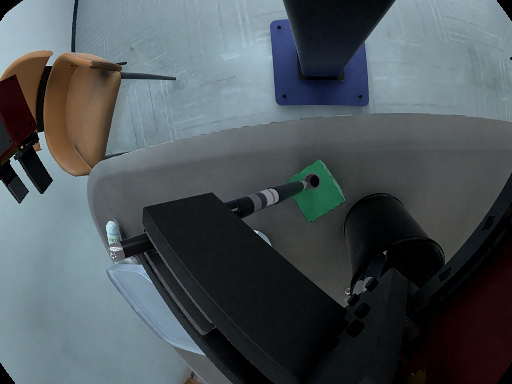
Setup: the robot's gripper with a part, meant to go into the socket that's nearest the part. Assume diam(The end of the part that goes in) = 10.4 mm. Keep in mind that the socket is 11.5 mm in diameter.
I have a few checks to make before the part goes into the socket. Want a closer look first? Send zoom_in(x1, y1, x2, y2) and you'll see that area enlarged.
zoom_in(250, 130, 350, 230)
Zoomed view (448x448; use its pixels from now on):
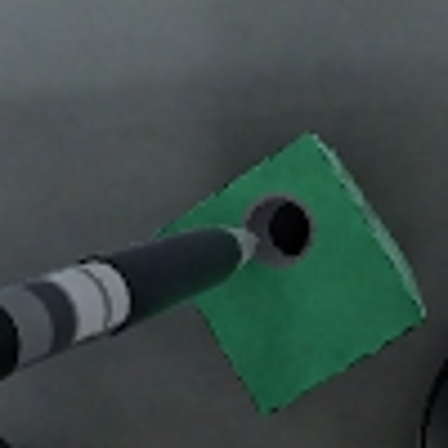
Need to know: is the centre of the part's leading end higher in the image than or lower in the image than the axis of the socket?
Lower
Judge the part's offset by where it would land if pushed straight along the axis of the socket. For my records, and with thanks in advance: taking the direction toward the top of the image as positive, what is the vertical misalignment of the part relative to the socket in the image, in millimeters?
-2 mm
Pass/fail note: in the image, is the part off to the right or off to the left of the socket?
Off to the left
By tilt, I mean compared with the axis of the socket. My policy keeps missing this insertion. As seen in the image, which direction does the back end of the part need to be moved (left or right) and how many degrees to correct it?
Right, 14 degrees
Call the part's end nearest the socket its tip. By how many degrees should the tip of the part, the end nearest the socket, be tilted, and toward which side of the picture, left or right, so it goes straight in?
14° to the left
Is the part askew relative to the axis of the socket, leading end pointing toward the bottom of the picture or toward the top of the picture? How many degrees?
Up, 7 deg
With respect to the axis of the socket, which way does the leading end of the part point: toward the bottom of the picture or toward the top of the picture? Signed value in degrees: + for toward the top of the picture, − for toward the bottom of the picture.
7
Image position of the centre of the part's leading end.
[251, 240]
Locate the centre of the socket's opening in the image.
[278, 230]
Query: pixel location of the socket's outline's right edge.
[310, 230]
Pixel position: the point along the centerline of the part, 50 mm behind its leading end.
[105, 294]
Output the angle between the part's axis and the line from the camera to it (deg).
25 deg
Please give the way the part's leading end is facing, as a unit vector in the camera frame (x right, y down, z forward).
[0.59, -0.18, 0.79]
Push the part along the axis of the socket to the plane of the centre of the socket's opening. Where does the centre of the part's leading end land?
[253, 239]
